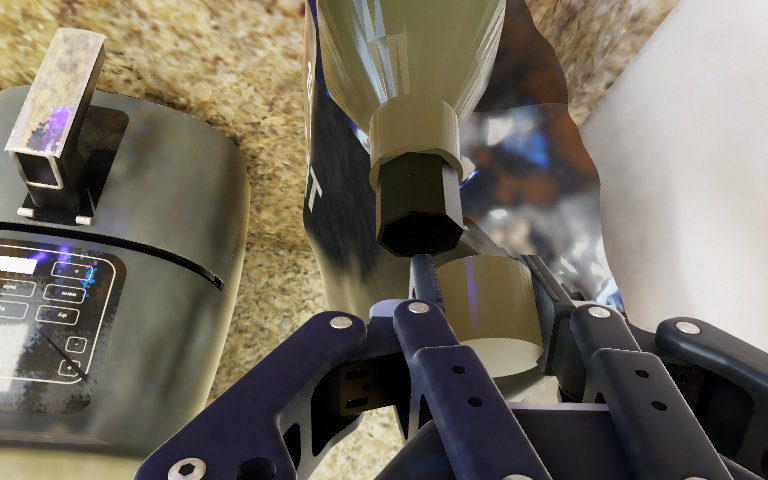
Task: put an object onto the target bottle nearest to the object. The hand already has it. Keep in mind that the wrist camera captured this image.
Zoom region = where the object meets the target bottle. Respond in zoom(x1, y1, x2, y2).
zoom(280, 130, 590, 440)
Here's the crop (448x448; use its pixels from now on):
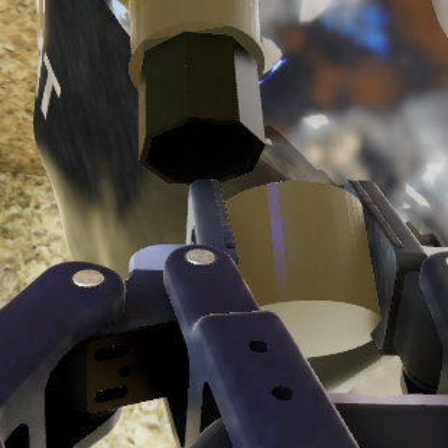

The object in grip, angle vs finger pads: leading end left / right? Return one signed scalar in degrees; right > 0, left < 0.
-0.3

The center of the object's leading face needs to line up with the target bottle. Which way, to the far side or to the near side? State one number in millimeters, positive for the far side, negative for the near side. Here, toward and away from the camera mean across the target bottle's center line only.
-15.1

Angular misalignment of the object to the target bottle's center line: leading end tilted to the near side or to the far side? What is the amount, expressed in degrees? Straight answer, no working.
far side, 0.5°

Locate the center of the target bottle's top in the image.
(201, 154)

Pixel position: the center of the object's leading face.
(286, 217)

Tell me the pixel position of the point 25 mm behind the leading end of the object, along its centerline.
(298, 329)

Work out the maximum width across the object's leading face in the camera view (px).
151 px

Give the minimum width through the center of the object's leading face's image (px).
71 px

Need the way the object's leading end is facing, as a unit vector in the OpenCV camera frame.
[0.01, -0.83, 0.55]

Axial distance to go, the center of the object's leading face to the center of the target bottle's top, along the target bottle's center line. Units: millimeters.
8.5 mm

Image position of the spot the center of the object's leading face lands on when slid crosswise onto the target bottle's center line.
(203, 189)

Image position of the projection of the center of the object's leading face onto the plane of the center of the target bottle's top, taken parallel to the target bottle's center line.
(282, 184)

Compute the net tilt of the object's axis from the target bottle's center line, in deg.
0.8°

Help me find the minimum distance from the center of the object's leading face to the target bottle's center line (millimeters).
22.4 mm
